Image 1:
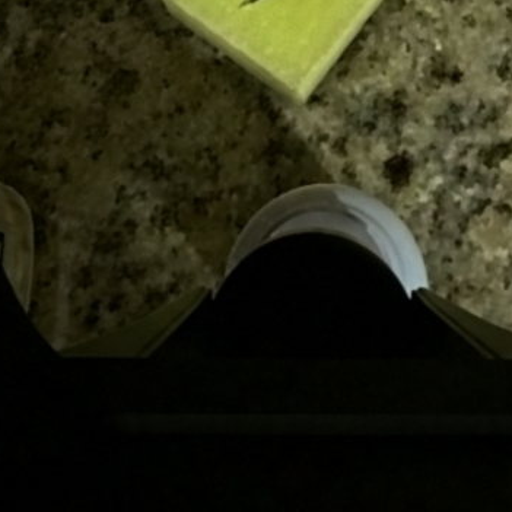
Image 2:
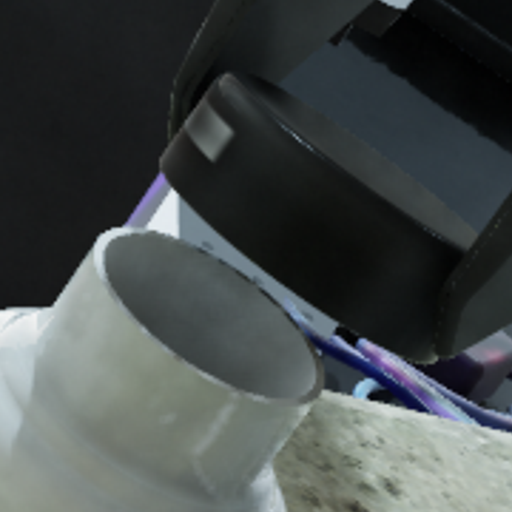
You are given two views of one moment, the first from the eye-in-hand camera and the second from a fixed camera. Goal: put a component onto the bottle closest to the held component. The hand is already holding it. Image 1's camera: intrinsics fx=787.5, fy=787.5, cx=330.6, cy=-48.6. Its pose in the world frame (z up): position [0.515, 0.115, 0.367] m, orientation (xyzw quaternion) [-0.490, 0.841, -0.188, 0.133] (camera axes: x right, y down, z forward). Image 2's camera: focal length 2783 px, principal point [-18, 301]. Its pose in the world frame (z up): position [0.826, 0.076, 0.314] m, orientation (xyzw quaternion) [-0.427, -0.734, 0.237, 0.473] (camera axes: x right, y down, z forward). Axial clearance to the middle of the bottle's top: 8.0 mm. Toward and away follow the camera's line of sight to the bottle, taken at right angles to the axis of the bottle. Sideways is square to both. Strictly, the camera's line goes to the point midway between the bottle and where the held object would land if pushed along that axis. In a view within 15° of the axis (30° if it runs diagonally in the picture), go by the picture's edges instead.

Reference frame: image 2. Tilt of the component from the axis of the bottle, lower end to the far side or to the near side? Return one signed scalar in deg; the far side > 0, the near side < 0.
-13
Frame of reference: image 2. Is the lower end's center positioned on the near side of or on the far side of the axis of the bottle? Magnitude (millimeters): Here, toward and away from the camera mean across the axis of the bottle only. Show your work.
Lower end at [295, 261], bottle at [210, 314]
Gap along the axis ≈ 8.0 mm
Pushed straight on, it lands at [259, 312]
Its miss has a component of 29.8 px to the far side
Scale that way ≈ 3.37 px/mm
Offset = 29.8 / 3.37 = 8.8 mm
Final answer: far side, 8.8 mm
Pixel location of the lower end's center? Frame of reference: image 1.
[311, 332]
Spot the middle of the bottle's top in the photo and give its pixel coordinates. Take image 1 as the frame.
[320, 281]
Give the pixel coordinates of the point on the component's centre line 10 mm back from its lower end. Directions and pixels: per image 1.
[311, 344]
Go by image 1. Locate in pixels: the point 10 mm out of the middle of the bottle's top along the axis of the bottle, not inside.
[317, 278]
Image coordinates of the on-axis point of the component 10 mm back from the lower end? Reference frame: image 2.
[346, 194]
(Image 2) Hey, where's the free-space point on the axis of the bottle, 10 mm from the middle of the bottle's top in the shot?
[256, 249]
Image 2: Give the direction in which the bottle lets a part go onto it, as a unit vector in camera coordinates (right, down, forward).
[-0.49, 0.75, 0.44]
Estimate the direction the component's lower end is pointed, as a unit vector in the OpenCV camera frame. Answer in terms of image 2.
[-0.57, 0.79, 0.23]
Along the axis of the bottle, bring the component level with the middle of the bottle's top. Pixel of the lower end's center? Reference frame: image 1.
[314, 332]
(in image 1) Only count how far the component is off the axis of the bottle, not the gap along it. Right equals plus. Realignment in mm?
1.2 mm
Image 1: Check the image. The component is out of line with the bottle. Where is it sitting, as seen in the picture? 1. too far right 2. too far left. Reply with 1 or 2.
2
